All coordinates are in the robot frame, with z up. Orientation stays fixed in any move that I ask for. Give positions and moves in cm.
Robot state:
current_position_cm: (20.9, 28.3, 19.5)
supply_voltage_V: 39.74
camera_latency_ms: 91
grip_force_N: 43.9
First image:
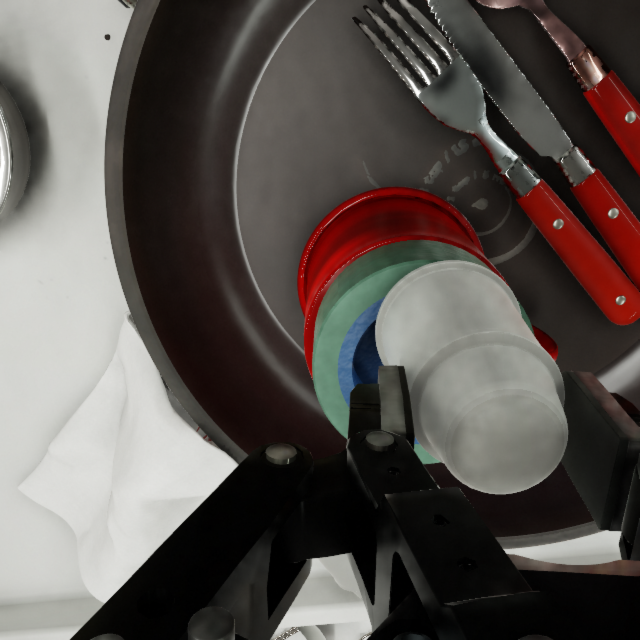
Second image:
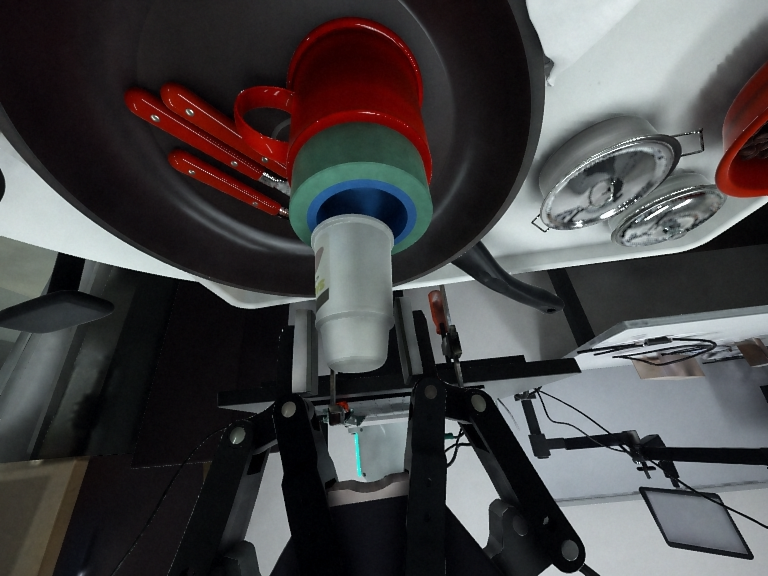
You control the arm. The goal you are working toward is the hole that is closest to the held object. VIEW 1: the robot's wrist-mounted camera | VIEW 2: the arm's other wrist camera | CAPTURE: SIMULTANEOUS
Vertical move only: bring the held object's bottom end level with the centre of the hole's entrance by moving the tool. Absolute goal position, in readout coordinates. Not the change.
(20.9, 28.3, 19.4)

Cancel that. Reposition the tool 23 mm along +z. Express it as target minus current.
(0.0, 0.0, 2.3)
